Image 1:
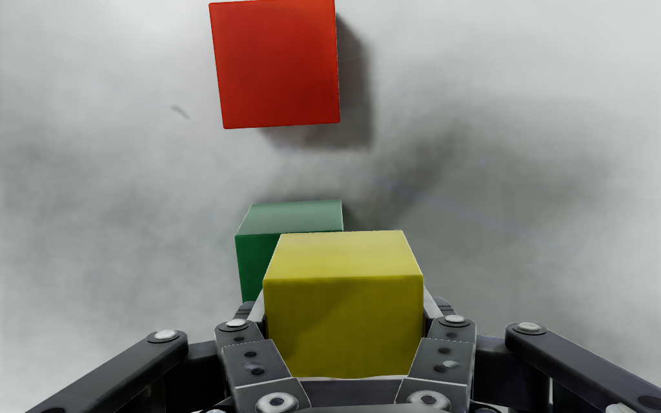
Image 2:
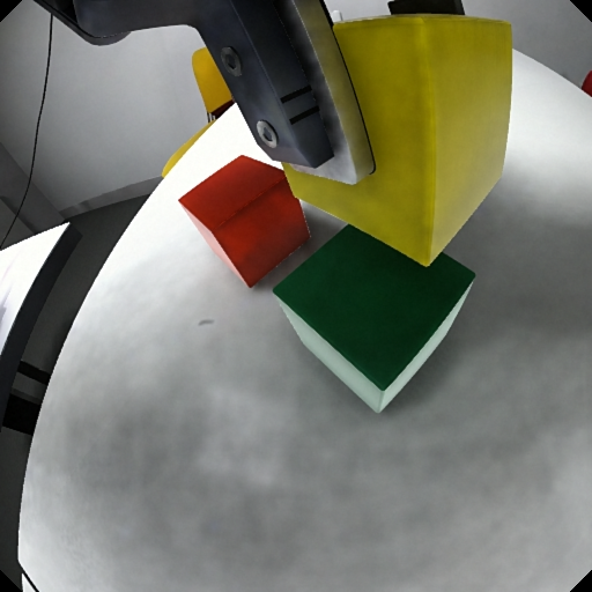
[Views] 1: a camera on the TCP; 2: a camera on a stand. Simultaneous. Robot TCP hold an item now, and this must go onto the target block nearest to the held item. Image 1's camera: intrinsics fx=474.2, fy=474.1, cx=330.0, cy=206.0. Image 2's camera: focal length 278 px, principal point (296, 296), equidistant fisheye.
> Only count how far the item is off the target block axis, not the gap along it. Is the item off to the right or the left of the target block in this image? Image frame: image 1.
The right

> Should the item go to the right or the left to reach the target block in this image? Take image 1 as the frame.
The left

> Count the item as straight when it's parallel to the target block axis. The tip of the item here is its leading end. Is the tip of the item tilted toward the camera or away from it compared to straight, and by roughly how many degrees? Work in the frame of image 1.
Away from the camera, 4°

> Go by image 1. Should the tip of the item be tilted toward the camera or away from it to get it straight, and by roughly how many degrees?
Toward the camera, 4°

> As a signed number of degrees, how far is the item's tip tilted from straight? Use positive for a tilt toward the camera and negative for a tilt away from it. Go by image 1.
-4°

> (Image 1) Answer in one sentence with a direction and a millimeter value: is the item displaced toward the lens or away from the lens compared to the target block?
It is displaced 9.7 mm toward the lens.

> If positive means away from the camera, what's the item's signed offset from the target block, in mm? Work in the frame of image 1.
-9.7 mm

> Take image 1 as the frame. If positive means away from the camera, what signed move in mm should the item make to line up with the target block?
+9.7 mm
